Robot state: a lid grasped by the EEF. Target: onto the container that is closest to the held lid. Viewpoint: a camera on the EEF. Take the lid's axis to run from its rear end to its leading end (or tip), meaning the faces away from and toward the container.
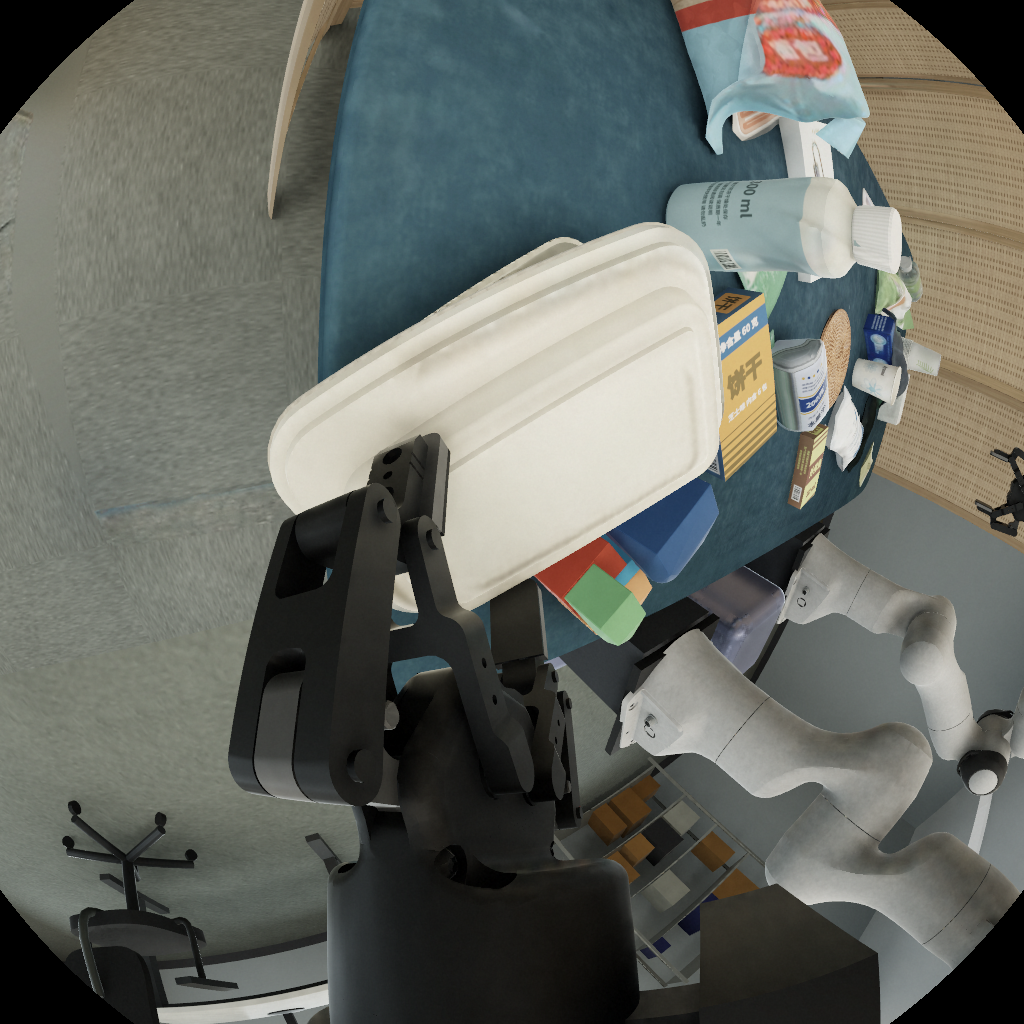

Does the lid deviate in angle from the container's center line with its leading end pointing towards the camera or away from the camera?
away
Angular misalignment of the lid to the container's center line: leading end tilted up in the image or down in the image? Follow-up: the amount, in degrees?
up, 13 deg
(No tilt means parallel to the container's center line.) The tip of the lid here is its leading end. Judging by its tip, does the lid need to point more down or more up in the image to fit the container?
down
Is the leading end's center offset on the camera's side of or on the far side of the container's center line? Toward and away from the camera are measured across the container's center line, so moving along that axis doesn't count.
camera's side
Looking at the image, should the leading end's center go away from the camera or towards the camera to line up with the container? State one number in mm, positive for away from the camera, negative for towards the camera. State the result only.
4.9
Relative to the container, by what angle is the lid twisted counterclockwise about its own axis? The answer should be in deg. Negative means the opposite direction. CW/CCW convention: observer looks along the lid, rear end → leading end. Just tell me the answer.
-4
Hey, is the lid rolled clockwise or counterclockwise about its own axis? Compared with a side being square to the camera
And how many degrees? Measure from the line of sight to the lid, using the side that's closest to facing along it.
clockwise, 16 deg
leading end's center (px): (531, 429)
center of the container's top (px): (493, 407)
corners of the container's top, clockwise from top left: (264, 444), (582, 223), (642, 393), (412, 595)
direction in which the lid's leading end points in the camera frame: [-0.36, -0.58, 0.73]
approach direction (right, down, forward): [-0.53, -0.41, 0.74]
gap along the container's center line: 39.7 mm
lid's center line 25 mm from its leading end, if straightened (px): (570, 448)
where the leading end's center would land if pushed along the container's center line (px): (483, 407)
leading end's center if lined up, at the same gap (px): (541, 429)
